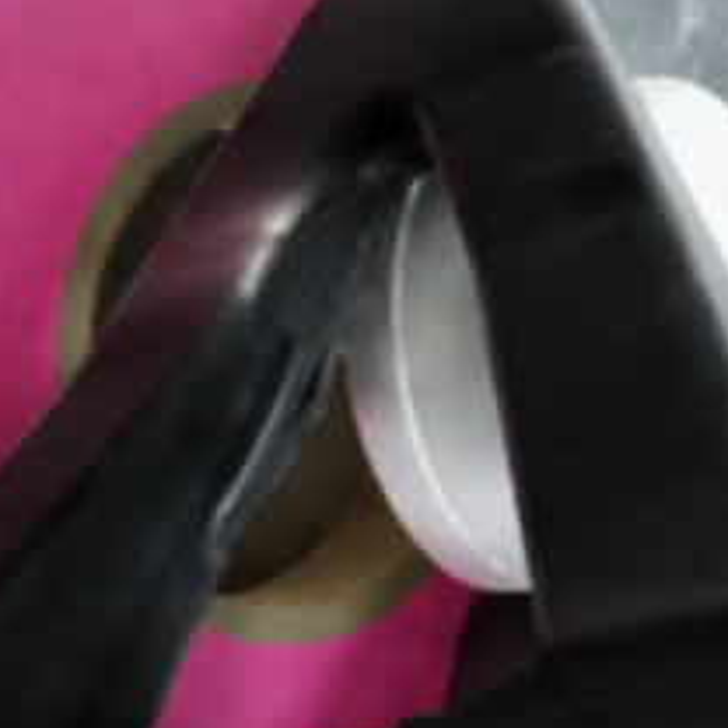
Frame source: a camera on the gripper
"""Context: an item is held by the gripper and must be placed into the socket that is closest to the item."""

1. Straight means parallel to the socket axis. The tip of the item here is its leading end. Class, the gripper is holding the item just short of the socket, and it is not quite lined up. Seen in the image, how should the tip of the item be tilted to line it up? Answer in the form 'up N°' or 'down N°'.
up 5°

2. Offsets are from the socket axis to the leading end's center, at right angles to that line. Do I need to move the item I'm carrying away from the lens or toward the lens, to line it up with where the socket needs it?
I need to move it toward the lens.

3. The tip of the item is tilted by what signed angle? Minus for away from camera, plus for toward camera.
+14°
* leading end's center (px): (485, 351)
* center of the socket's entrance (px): (298, 360)
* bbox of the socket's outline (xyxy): [89, 112, 480, 608]
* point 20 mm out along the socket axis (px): (512, 354)
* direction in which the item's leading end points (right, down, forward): [-0.79, 0.13, 0.59]
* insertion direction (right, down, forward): [-0.63, 0.04, 0.77]
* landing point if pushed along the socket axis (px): (379, 353)
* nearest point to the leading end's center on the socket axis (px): (404, 357)
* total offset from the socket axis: 6.7 mm
